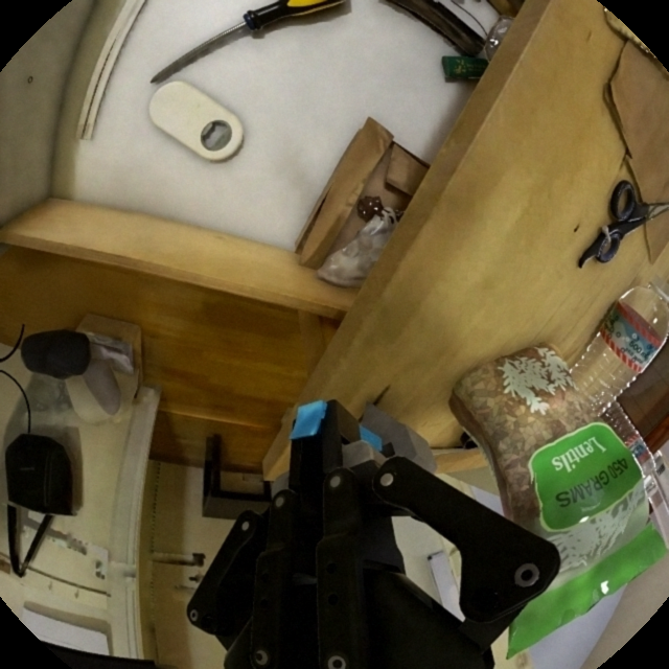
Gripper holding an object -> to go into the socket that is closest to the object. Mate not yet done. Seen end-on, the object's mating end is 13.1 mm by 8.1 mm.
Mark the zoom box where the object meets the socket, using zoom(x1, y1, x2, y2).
zoom(320, 400, 430, 510)
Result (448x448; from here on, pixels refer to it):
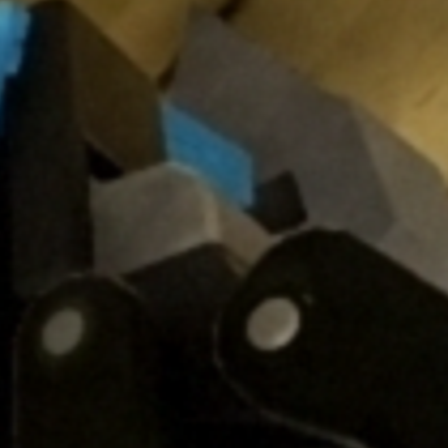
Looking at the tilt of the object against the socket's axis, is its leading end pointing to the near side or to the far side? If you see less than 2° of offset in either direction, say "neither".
neither
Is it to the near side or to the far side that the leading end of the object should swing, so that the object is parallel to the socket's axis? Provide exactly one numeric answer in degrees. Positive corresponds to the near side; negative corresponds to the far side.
1
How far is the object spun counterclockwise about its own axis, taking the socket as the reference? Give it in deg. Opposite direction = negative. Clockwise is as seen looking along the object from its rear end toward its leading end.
-14
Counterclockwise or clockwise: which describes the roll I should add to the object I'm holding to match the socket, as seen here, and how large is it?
Counterclockwise, 14°.
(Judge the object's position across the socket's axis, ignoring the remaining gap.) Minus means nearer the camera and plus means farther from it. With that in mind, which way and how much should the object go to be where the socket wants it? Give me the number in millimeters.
-2.7 mm
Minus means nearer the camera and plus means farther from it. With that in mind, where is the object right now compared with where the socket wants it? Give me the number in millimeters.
+2.7 mm
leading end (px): (211, 190)
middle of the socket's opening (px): (259, 214)
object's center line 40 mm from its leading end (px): (46, 98)
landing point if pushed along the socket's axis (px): (244, 207)
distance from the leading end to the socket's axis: 2.7 mm
